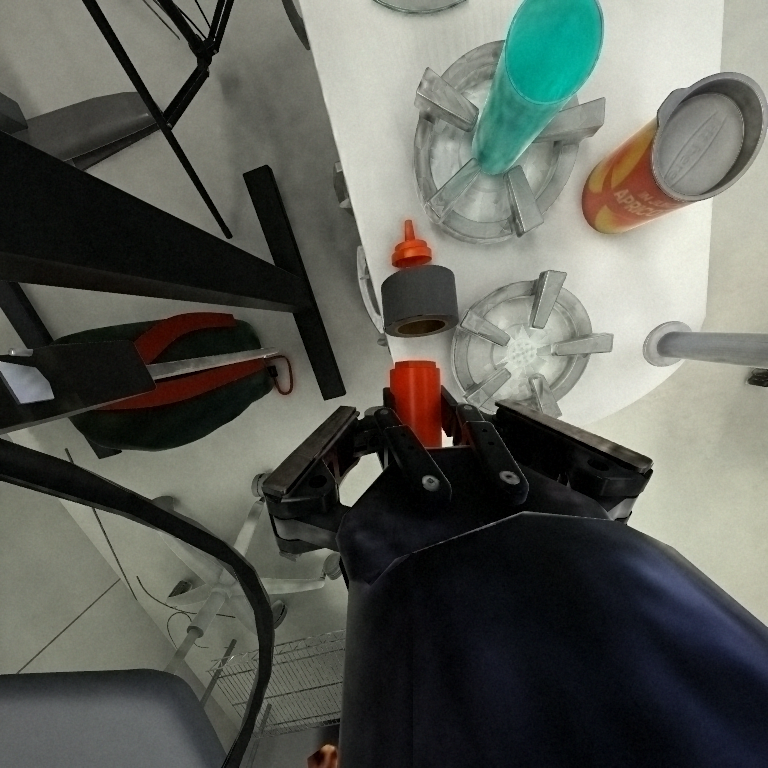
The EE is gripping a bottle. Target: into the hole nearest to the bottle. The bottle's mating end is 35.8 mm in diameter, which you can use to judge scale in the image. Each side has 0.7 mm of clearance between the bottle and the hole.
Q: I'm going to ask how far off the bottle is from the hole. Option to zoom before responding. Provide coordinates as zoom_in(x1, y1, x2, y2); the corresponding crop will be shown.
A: zoom_in(290, 260, 490, 460)
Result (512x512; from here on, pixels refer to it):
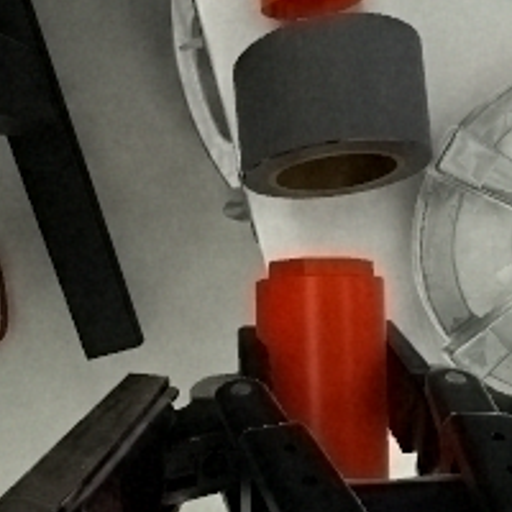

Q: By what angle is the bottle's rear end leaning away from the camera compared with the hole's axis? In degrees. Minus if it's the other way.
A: +1

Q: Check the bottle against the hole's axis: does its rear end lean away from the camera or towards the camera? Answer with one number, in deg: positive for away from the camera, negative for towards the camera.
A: +1

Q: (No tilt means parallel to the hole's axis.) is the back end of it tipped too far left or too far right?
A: left

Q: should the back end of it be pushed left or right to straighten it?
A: right

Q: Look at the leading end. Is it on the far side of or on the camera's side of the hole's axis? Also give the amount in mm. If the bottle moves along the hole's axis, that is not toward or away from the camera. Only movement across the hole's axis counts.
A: Hard to tell from this view: probably between 25 mm to the camera's side and 12 mm to the camera's side. A closer look or another angle would help.

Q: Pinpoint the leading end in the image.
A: (318, 263)

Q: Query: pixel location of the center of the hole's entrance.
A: (335, 173)

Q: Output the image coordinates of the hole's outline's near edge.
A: (334, 155)

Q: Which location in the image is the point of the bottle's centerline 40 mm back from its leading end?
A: (319, 407)

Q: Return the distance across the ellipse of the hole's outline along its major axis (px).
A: 123 px

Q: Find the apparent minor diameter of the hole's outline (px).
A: 34 px

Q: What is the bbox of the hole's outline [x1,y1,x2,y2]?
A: [275, 153, 396, 190]

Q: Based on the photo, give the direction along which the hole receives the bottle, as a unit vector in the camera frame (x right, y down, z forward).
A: [-0.09, -0.99, 0.05]

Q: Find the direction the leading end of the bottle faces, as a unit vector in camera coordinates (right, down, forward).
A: [0.00, -1.00, 0.02]

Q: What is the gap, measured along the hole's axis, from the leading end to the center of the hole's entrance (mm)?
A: 30 mm

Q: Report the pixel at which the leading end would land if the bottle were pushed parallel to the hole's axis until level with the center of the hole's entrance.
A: (309, 159)

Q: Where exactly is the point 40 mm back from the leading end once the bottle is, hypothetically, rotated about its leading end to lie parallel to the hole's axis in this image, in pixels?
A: (332, 407)
